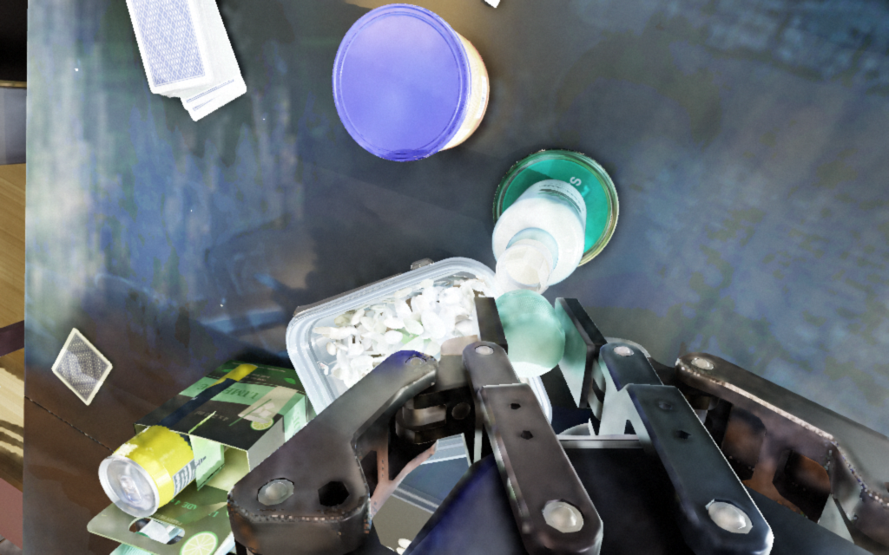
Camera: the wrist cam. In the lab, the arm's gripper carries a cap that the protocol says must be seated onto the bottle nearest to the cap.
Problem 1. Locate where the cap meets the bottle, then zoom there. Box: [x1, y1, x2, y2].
[470, 220, 610, 360]
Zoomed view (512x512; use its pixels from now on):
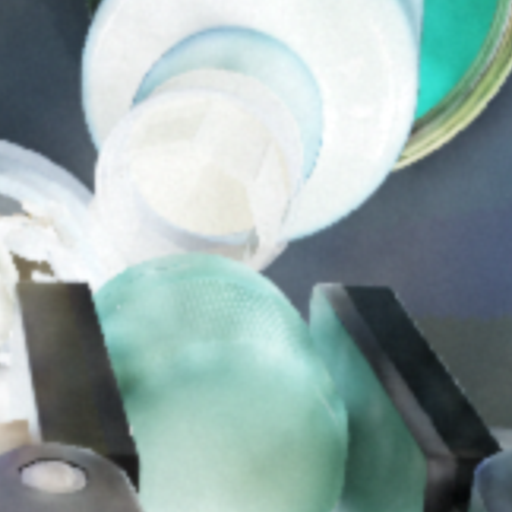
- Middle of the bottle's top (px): (178, 229)
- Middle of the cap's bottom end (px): (181, 363)
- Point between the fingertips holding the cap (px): (189, 373)
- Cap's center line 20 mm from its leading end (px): (217, 460)
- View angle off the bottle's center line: 20.2°
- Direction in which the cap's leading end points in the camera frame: [-0.01, -0.37, 0.93]
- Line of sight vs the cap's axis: 28.2°
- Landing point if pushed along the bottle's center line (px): (200, 311)
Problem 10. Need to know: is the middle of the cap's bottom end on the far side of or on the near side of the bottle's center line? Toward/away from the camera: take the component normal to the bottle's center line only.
Far side
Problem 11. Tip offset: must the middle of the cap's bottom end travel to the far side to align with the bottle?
No
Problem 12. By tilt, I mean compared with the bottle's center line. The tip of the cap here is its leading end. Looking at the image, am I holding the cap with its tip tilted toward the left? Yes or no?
Yes
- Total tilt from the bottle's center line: 17.9°
